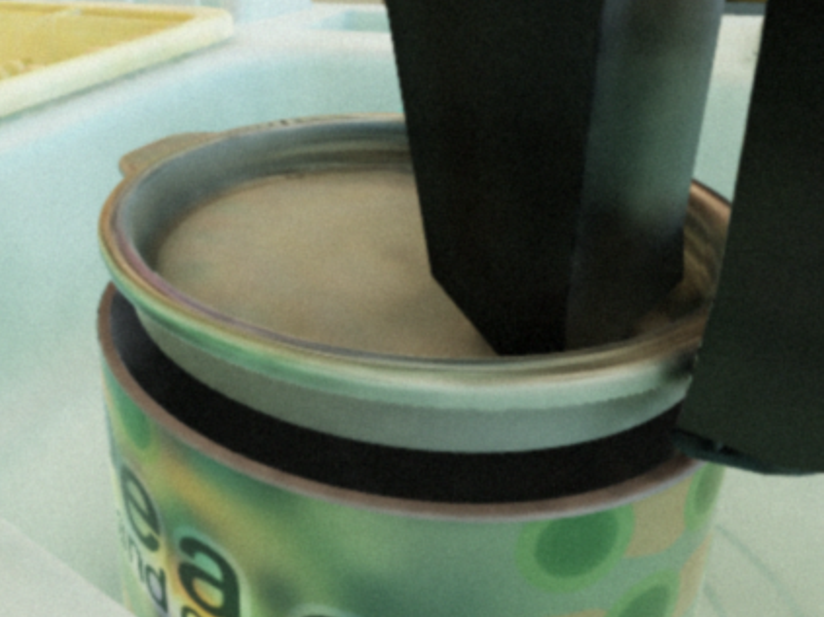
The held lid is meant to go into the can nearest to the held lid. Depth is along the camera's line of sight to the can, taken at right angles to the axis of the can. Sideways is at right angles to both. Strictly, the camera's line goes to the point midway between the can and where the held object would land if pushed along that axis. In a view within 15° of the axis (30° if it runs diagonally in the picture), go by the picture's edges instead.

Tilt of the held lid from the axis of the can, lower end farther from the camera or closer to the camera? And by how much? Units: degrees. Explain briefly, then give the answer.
Lower end at [387, 275]
10 mm back along its center line: [389, 195]
If it were straight, that would be at [390, 194]
The difference has a component of 0.6 px closer to the camera
At about 3.44 px/mm, that's 0.6 / 3.44 = 0.2 mm
Its back end leans asin(0.2 / 10) = 1° that way, so its lower end points farther from the camera
Answer: Farther, 1°
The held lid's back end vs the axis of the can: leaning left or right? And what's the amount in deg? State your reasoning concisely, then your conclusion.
Lower end at [387, 275]
10 mm back along its center line: [389, 195]
If it were straight, that would be at [390, 194]
The difference has a component of 0.4 px left
At about 9.78 px/mm, that's 0.4 / 9.78 = 0.0 mm
Its back end leans asin(0.0 / 10) = 0° that way
Answer: 0°
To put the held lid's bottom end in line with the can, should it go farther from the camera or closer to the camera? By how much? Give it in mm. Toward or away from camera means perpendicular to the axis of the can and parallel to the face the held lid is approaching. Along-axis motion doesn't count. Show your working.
Lower end at [387, 275], can at [376, 302]
Gap along the axis ≈ 1.7 mm
Pushed straight in, it lands at [386, 288]
Its miss has a component of 14.9 px farther from the camera
Scale that way ≈ 4.34 px/mm
Offset = 14.9 / 4.34 = 3.4 mm
Answer: Closer, 3.4 mm
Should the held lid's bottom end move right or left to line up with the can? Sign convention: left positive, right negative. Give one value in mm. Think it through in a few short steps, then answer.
Lower end at [387, 275], can at [376, 302]
Gap along the axis ≈ 1.7 mm
Pushed straight in, it lands at [386, 288]
Its miss has a component of 9.6 px right
Scale that way ≈ 9.5 px/mm
Offset = 9.6 / 9.5 = 1.0 mm
Answer: 1.0
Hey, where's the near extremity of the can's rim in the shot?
[367, 492]
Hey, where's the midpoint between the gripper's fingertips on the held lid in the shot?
[680, 352]
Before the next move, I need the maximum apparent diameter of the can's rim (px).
613 px
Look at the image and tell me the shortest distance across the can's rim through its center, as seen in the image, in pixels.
291 px
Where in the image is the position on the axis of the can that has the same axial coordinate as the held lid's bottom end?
[377, 289]
